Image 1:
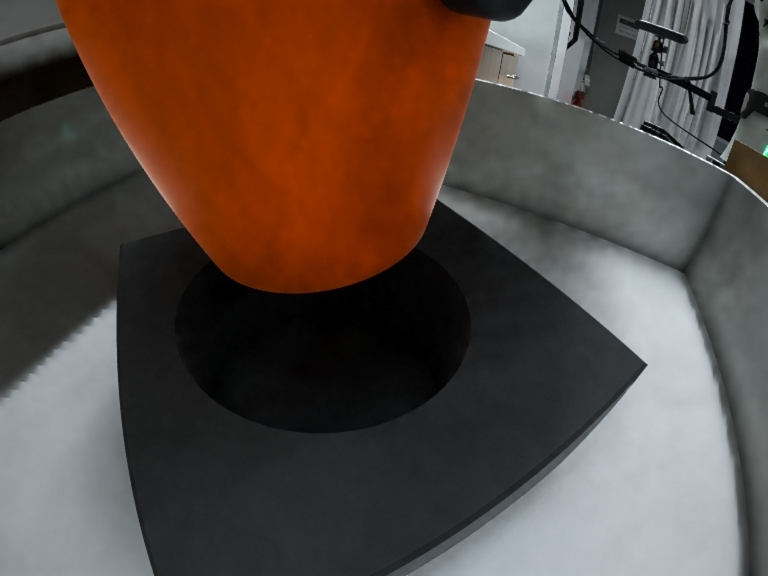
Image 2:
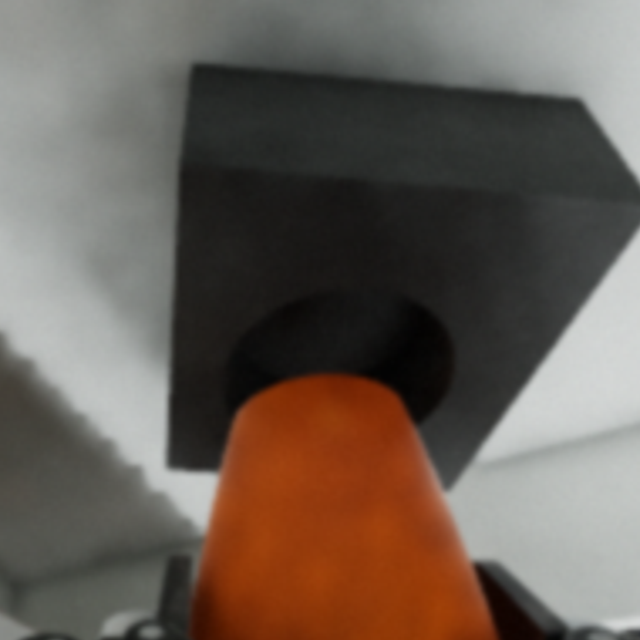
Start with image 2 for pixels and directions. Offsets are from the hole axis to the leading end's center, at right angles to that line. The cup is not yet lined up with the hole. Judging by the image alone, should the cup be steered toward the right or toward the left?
Toward the right
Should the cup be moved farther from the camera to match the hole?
Yes
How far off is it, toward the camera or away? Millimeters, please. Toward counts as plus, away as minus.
+3.9 mm
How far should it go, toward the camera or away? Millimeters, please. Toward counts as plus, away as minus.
-3.9 mm
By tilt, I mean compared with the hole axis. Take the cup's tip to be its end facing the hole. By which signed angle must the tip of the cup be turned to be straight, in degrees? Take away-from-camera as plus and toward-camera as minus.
+10°
